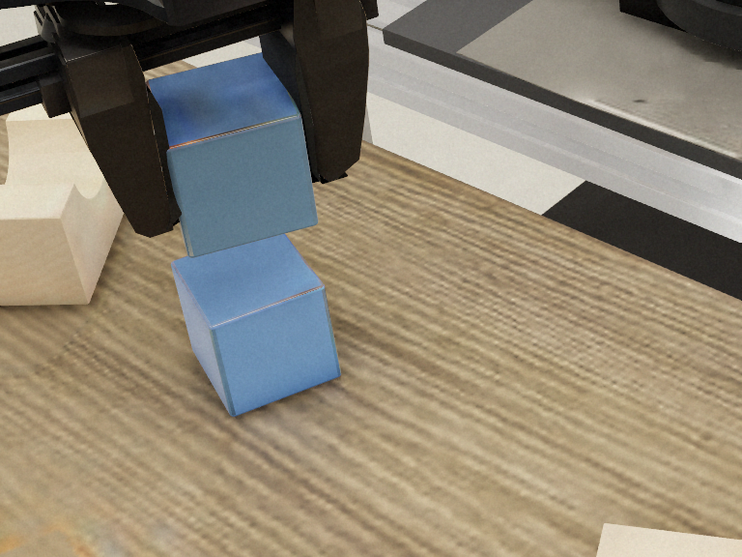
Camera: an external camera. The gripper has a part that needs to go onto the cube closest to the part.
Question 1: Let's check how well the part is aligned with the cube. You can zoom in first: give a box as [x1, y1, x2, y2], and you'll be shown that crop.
[30, 70, 480, 520]
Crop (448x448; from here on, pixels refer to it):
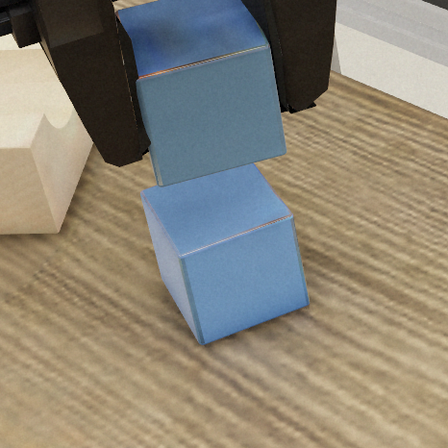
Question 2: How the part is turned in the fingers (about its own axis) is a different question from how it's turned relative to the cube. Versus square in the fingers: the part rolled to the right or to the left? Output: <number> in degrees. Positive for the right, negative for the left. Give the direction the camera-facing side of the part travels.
-7
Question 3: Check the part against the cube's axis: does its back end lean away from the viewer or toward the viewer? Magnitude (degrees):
toward, 1 deg
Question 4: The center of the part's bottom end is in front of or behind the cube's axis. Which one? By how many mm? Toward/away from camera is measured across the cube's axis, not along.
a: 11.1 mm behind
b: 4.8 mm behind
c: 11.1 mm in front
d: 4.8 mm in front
c
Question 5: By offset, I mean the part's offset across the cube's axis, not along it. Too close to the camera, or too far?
Too close.
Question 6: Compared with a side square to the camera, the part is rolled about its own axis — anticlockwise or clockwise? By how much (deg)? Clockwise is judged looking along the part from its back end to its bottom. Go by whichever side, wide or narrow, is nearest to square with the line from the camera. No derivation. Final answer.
anticlockwise, 6 deg
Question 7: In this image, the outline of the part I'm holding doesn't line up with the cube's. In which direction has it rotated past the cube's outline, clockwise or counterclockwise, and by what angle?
Clockwise, 8°.
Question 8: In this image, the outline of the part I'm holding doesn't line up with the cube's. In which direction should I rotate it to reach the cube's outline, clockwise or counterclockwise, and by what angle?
Counterclockwise, 8°.
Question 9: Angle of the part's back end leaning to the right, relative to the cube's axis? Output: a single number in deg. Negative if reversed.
1
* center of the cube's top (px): [214, 202]
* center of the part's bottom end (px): [210, 136]
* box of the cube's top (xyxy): [137, 150, 294, 258]
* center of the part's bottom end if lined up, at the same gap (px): [194, 111]
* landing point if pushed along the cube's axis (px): [230, 227]
